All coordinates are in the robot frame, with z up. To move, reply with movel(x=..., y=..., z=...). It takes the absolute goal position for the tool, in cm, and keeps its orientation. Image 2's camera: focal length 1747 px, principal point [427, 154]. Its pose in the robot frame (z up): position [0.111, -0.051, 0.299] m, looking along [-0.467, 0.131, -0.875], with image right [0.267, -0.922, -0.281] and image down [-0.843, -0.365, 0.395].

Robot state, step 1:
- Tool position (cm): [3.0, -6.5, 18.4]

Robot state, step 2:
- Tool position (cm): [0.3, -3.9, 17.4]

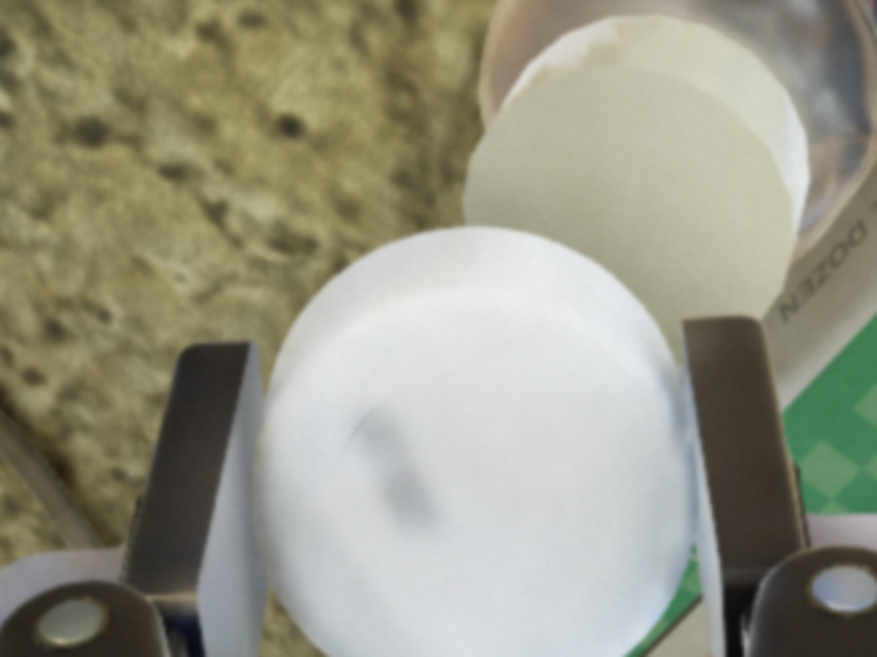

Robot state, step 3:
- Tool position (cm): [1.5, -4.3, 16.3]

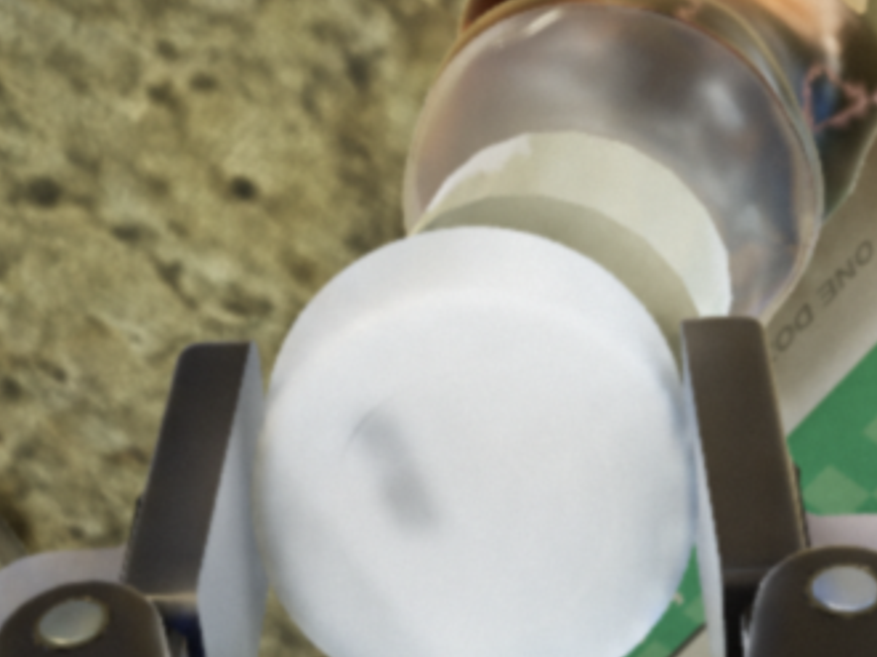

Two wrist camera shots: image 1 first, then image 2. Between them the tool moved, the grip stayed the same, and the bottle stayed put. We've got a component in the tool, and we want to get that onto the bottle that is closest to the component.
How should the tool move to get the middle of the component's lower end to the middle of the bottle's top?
movel(x=1.8, y=-4.6, z=14.9)
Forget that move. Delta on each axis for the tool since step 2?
[1.2, -0.4, -1.1]
